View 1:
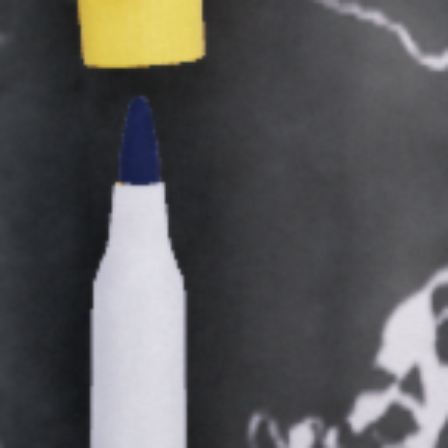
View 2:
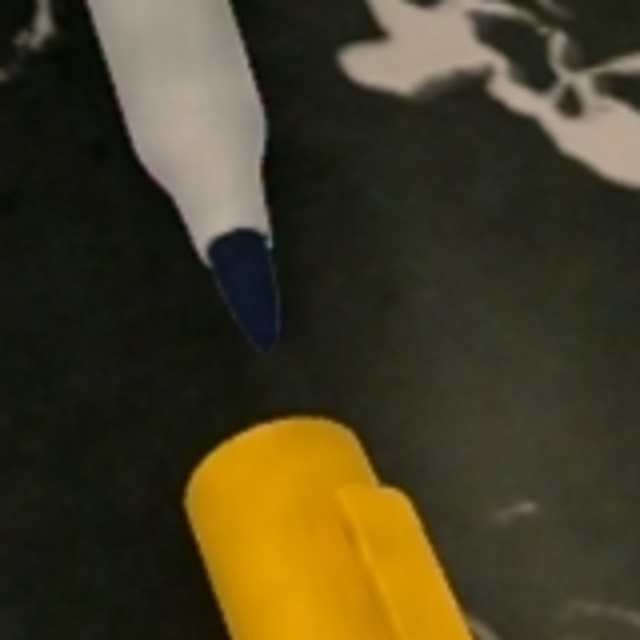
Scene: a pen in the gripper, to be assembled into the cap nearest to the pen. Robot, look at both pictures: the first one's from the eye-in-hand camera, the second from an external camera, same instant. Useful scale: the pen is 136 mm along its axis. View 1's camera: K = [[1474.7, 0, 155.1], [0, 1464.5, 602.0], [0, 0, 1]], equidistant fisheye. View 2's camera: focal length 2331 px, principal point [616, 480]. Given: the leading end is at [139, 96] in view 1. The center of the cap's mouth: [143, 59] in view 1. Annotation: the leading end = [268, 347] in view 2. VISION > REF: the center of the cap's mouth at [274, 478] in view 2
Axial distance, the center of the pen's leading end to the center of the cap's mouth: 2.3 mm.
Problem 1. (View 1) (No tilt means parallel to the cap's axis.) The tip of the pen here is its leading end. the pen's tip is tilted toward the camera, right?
no
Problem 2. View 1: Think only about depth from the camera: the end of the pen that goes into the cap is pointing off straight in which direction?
Away from the camera
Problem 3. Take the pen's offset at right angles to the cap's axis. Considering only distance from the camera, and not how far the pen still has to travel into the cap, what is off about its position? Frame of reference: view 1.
It is too close to the camera
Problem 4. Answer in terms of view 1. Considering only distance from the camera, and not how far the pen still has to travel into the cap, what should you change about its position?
Move it farther from the camera
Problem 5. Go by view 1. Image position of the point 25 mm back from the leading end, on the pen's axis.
[138, 376]
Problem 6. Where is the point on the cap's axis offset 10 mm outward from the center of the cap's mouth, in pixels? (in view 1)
[150, 166]
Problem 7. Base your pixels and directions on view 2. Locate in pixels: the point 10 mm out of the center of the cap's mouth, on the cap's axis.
[224, 355]
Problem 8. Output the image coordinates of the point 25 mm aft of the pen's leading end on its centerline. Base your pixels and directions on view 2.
[170, 39]
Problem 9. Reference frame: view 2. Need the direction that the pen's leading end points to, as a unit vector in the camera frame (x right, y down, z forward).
[0.32, 0.79, -0.52]
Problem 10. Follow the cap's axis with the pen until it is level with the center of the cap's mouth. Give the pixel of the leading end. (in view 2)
[280, 376]
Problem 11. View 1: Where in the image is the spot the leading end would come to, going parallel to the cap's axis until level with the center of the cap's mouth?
[137, 70]
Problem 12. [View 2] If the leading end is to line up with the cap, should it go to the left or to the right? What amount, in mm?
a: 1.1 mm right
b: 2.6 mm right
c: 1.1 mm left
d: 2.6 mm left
d
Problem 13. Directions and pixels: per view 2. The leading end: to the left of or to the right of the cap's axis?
Right
